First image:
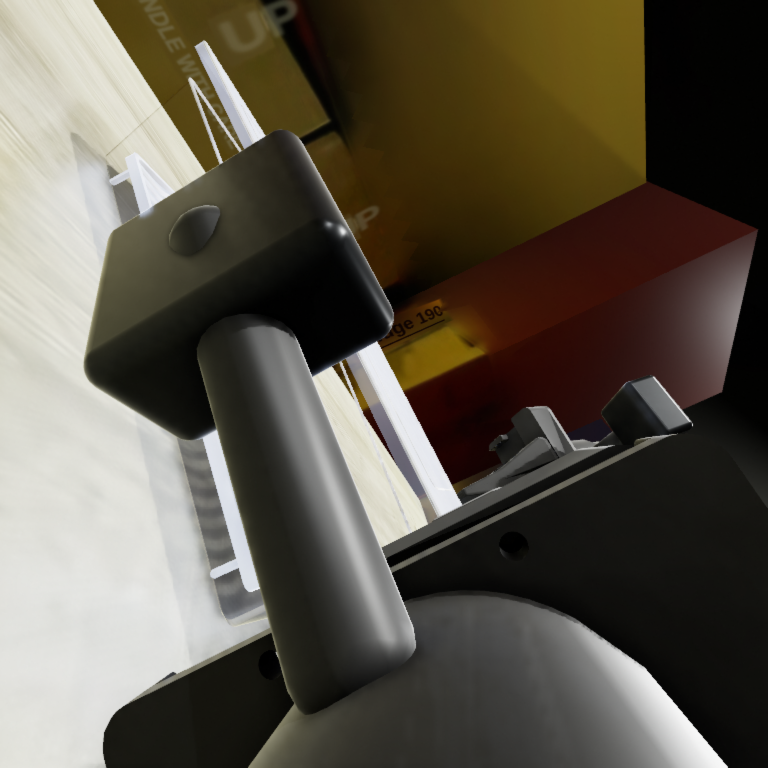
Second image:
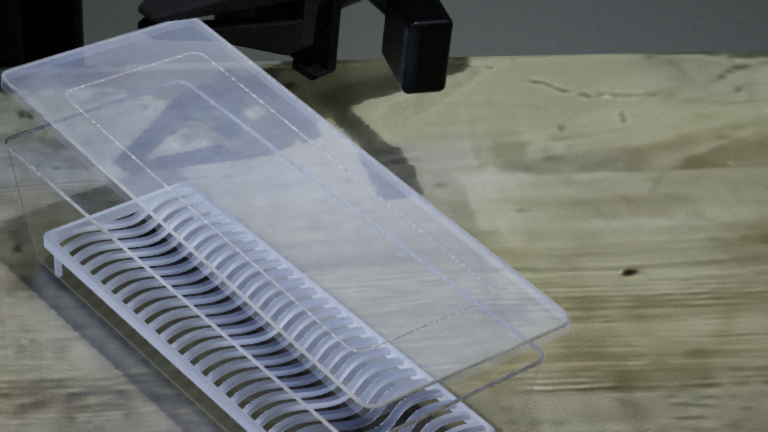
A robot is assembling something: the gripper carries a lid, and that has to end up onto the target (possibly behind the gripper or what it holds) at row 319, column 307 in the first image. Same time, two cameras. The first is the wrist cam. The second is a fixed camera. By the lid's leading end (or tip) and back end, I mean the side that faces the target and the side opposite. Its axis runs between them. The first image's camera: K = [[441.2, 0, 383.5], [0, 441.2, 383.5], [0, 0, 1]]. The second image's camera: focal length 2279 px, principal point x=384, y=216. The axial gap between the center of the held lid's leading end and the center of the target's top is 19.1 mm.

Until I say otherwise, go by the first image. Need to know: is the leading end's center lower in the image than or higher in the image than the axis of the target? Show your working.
Leading end at x=335, y=300, target at x=307, y=319
Gap along the axis ≈ 19.1 mm
Pushed straight on, it lands at x=303, y=316
Its miss has a component of 4.1 px up in the image
Scale that way ≈ 1.88 px/mm
Offset = 4.1 / 1.88 = 2.2 mm
=> Higher
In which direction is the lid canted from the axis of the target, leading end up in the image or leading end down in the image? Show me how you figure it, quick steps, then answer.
Leading end at x=335, y=300
10 mm back along its center line: x=351, y=291
If it were straight, that would be at x=351, y=292
The difference has a component of 1.1 px up in the image
At about 1.93 px/mm, that's 1.1 / 1.93 = 0.6 mm
Its back end leans asin(0.6 / 10) = 3° that way, so its leading end points down in the image
=> Down
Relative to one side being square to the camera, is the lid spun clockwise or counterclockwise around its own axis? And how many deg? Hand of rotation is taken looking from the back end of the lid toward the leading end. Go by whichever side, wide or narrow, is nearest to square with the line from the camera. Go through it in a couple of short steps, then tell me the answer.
Across its leading end, its midline runs from x=247, y=125 to x=465, y=560
Square to the camera, that would run from x=179, y=28 to x=455, y=510
So it's rolled about 31° clockwise
=> Clockwise, 31°
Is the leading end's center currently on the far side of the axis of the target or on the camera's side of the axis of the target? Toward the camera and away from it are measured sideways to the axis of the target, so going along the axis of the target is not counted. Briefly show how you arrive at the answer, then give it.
The first image: leading end at x=335, y=300, target at x=307, y=319
The second image: leading end at x=269, y=200, target at x=258, y=241
Let g be the gap along the axis, d the offset away from the first image's camera, and s the offset downward in the first image
s ≈ -2.2 mm
In the first image it looks 17.8 mm out along the axis: 0.98 g + 0.17 d = 17.8
In the second image it looks 18.5 mm out along the axis: 0.82 g - 0.52 d + 0.23 s = 18.5
Solving: g = 19.2 mm, d = -6.2 mm
=> Camera's side
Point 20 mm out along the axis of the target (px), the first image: x=339, y=303
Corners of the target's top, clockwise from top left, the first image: x=186, y=70, x=273, y=197, x=422, y=558, x=383, y=594
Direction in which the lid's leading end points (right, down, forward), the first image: [-0.87, 0.48, 0.09]
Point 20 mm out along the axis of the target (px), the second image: x=259, y=204
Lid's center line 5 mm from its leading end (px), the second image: x=270, y=191
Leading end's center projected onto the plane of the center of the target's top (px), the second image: x=268, y=235
